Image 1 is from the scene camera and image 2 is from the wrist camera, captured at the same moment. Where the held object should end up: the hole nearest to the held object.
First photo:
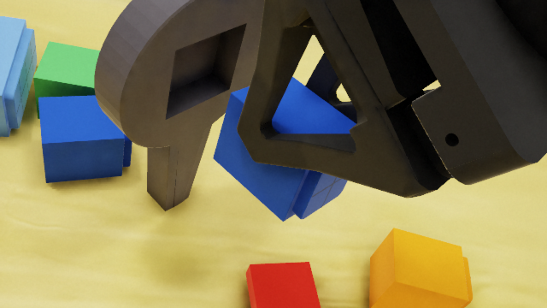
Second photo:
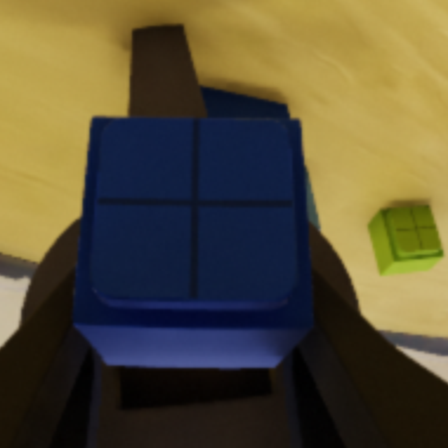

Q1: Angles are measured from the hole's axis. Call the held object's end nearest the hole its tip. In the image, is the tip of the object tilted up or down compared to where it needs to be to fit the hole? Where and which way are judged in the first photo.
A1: down

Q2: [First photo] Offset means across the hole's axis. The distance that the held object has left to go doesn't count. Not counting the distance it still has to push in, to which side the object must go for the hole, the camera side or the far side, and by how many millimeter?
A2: To the far side, 0.9 mm.

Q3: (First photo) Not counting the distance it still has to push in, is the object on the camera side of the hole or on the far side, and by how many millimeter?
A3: On the camera side, 0.9 mm.

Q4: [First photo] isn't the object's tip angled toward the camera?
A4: no

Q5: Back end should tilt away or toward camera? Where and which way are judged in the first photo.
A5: away

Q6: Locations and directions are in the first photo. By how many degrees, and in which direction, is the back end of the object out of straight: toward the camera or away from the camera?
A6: 4°, toward the camera

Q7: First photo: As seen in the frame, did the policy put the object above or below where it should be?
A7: Below

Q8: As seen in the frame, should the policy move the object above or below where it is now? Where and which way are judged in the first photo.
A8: Above

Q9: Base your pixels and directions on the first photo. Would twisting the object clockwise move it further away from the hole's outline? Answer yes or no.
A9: Yes

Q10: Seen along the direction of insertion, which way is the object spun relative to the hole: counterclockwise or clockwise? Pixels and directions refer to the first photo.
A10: It's spun clockwise.

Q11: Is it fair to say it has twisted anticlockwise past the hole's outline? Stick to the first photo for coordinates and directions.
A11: No
